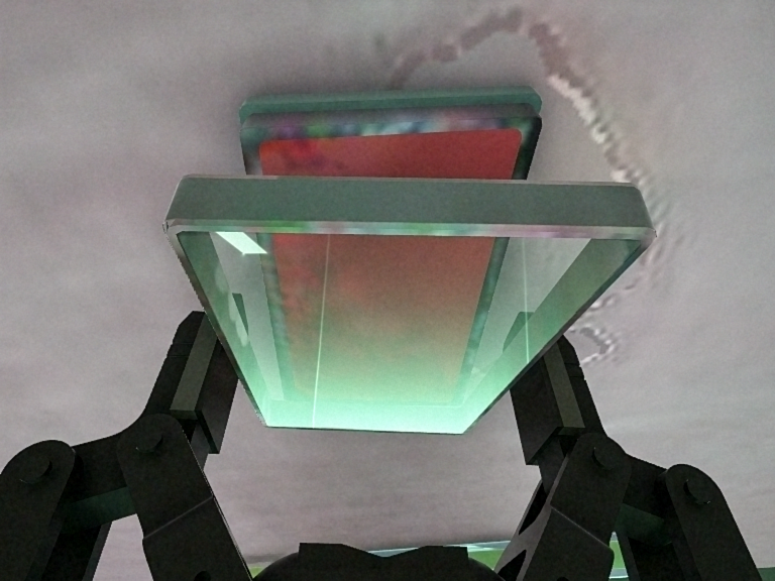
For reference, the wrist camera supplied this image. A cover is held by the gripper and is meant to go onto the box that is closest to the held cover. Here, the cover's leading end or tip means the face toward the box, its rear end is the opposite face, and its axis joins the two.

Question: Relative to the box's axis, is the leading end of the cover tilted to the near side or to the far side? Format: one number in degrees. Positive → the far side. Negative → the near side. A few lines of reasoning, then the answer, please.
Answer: If it were straight, the cover would be seen about 48° from end-on
It's seen about 64° from end-on
Its rear end leans 64 - 48 = 16° to the far side, so its leading end points to the near side
Answer: -16
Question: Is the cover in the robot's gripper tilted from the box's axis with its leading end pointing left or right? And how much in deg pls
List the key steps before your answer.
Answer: Leading end at (379, 337)
10 mm back along its center line: (378, 370)
If it were straight, that would be at (379, 365)
The difference has a component of 1.0 px left
At about 3.7 px/mm, that's 1.0 / 3.7 = 0.3 mm
Its rear end leans asin(0.3 / 10) = 2° that way, so its leading end points right
Answer: Right, 2°
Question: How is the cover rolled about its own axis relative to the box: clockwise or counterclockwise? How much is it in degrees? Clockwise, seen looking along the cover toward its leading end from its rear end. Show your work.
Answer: Across its leading end, its midline runs from (235, 329) to (516, 344)
Matched to the box, that would run from (236, 332) to (518, 342)
So it's rolled about 3° clockwise
Answer: Clockwise, 3°
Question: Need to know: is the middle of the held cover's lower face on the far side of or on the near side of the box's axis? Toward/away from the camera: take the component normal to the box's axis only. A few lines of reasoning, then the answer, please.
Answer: Leading end at (379, 337), box at (379, 301)
Gap along the axis ≈ 21.7 mm
Pushed straight on, it lands at (379, 286)
Its miss has a component of 14.6 px to the near side
Scale that way ≈ 2.25 px/mm
Offset = 14.6 / 2.25 = 6.5 mm
Answer: Near side
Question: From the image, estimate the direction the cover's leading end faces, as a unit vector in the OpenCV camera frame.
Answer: [0.01, -0.85, 0.53]
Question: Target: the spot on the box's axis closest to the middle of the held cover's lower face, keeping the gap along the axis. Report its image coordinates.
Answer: (379, 352)
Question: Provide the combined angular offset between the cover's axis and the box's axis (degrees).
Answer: 16°
